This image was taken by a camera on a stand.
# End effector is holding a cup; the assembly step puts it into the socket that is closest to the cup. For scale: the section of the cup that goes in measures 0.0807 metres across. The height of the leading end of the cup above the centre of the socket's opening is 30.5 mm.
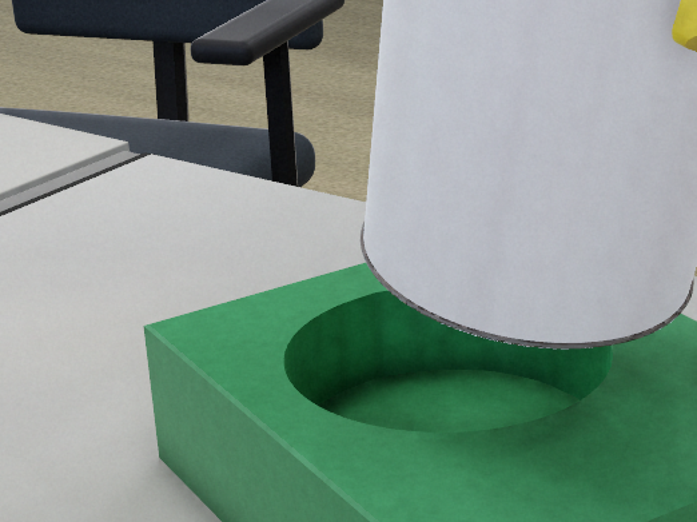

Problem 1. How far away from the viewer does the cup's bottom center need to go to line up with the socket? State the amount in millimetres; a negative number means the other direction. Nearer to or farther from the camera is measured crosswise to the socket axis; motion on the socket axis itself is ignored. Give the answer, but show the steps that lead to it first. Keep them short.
Bottom at (524, 259), socket at (446, 350)
Gap along the axis ≈ 30.5 mm
Pushed straight in, it lands at (524, 371)
Its miss has a component of 21.3 px toward the viewer
Scale that way ≈ 1.78 px/mm
Offset = 21.3 / 1.78 = 12.0 mm
So: 12.0
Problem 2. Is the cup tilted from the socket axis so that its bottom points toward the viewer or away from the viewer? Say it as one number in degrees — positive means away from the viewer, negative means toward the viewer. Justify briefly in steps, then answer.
If it were straight, the cup would be seen about 67° from end-on
It's seen about 60° from end-on
Its top leans 67 - 60 = 7° toward the viewer, so its bottom points away from the viewer
So: 7
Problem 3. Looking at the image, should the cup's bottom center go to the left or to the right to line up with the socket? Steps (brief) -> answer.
Bottom at (524, 259), socket at (446, 350)
Gap along the axis ≈ 30.5 mm
Pushed straight in, it lands at (524, 371)
Its miss has a component of 77.6 px to the right
Scale that way ≈ 3.96 px/mm
Offset = 77.6 / 3.96 = 19.6 mm
So: left
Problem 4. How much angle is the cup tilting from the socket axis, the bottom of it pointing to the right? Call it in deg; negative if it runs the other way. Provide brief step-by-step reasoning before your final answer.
Bottom at (524, 259)
50 mm back along its center line: (559, 69)
If it were straight, that would be at (524, 58)
The difference has a component of 34.7 px to the right
At about 4.5 px/mm, that's 34.7 / 4.5 = 7.7 mm
Its top leans asin(7.7 / 50) = 9° that way, so its bottom points to the left
So: -9
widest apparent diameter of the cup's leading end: 334 px
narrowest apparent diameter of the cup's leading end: 166 px
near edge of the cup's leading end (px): (525, 351)
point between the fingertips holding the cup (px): (668, 36)
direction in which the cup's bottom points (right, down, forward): [-0.07, 0.83, 0.55]
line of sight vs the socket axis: 63°
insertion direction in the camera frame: [0.07, 0.90, 0.43]
